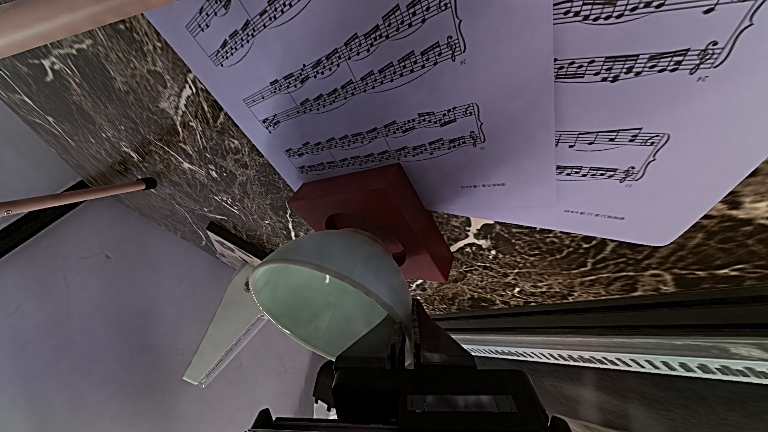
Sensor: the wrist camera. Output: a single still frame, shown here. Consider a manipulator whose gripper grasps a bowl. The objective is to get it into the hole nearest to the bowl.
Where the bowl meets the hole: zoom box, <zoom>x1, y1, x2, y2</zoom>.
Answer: <zoom>270, 130, 490, 350</zoom>
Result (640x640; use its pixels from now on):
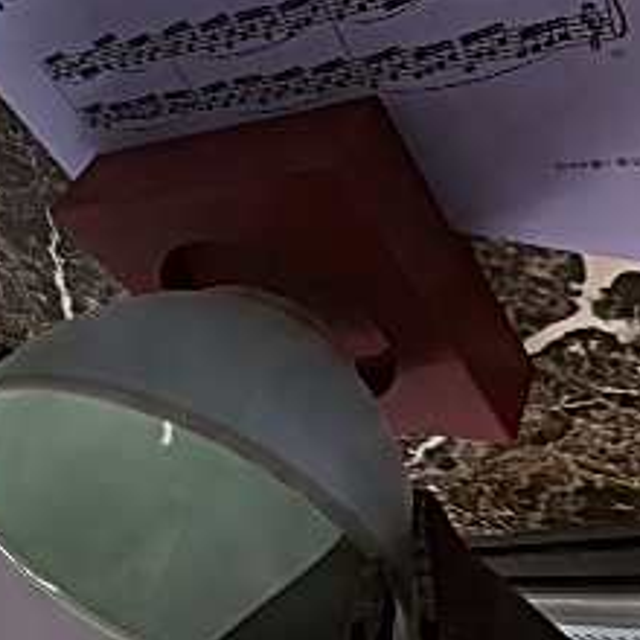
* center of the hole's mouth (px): [274, 330]
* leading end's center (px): [264, 360]
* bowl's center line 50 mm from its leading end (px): [186, 515]
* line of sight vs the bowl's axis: 54°
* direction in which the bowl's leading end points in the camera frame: [0.30, -0.62, 0.72]
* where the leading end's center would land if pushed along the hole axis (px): [278, 334]
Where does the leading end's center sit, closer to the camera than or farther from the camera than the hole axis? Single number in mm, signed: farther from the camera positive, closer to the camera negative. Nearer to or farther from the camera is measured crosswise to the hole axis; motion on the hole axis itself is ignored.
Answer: 1
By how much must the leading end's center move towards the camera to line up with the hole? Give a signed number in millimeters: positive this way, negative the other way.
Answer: 1
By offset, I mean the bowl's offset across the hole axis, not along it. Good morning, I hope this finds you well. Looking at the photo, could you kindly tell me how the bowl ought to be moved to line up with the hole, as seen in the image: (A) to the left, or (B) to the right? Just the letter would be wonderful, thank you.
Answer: A
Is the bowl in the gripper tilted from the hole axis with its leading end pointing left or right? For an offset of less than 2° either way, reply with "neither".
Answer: neither
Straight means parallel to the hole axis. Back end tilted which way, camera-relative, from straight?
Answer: Toward the camera.
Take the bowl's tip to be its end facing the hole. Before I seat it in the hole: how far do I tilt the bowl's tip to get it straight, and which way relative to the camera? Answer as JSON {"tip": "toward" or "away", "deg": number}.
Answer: {"tip": "toward", "deg": 12}
